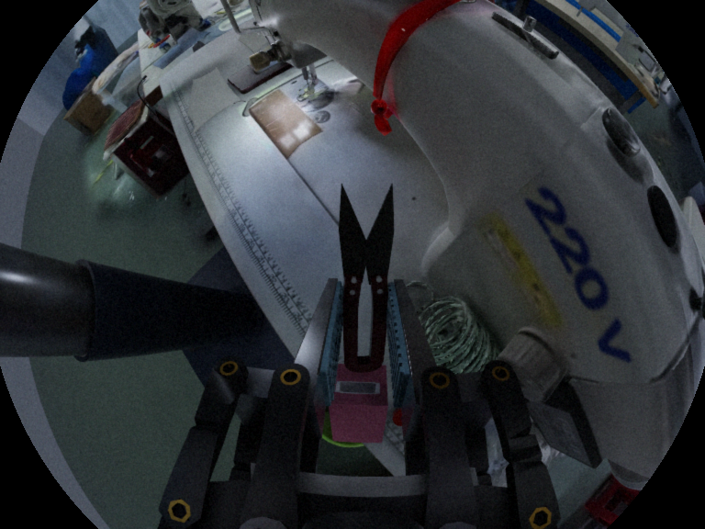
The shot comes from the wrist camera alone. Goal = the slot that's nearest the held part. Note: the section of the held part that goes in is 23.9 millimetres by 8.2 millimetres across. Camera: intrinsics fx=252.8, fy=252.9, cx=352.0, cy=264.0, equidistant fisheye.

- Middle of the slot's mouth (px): (357, 387)
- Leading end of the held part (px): (363, 368)
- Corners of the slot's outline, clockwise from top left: (340, 381), (375, 383), (376, 393), (338, 391)
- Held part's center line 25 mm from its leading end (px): (364, 340)
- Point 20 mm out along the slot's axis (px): (358, 367)
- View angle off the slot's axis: 40°
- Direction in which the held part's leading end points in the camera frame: [0.00, 0.91, 0.42]
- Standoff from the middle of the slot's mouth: 20 mm
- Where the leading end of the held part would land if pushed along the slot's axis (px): (362, 387)
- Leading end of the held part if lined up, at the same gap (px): (358, 368)
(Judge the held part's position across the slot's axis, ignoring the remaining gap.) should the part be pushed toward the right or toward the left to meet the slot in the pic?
toward the left
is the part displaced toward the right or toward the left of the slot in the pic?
toward the right
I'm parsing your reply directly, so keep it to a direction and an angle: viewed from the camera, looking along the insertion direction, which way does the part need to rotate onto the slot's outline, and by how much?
clockwise 7°
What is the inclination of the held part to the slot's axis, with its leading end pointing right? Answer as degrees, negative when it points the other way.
0
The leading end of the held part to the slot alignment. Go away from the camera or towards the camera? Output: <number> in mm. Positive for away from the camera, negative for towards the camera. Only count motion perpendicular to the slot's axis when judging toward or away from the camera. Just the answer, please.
0
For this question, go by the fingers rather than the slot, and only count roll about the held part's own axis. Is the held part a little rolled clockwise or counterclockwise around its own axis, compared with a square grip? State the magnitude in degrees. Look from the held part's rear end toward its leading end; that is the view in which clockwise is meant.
6° counterclockwise
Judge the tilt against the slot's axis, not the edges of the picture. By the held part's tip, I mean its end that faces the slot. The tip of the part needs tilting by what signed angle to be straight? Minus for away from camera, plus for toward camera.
+3°
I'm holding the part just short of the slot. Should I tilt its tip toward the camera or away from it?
Toward the camera.
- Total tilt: 3°
